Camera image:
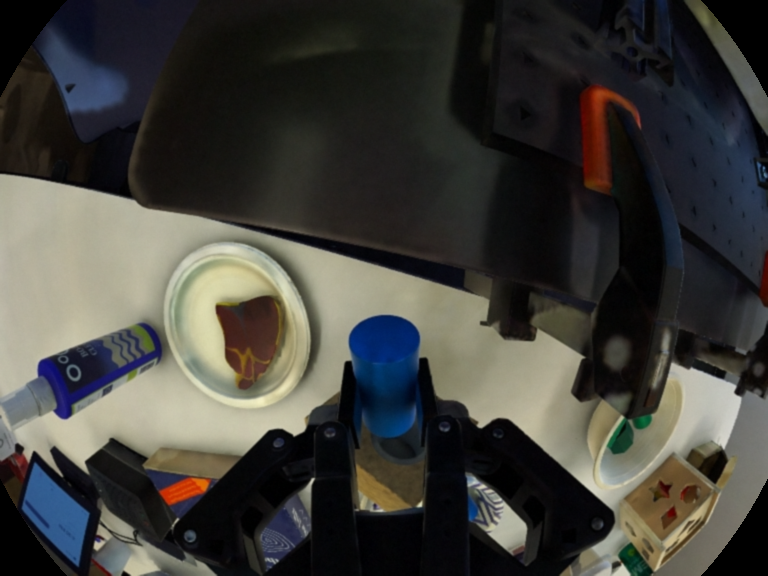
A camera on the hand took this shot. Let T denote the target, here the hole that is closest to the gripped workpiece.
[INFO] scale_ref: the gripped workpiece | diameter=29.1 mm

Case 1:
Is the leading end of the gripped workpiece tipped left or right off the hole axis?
Right

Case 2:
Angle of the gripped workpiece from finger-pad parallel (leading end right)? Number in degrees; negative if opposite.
0

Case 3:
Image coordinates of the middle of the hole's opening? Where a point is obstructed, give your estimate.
(403, 436)

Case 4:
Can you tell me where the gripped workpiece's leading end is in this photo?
(388, 415)

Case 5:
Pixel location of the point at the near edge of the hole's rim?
(396, 458)

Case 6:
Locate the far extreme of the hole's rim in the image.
(408, 415)

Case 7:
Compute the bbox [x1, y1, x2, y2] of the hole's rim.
[377, 414, 428, 459]

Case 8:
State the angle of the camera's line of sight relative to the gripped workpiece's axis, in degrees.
32

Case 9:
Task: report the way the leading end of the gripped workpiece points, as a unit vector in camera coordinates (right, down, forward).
[0.05, 0.83, 0.56]

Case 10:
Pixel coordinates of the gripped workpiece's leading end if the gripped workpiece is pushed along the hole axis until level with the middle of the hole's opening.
(384, 432)
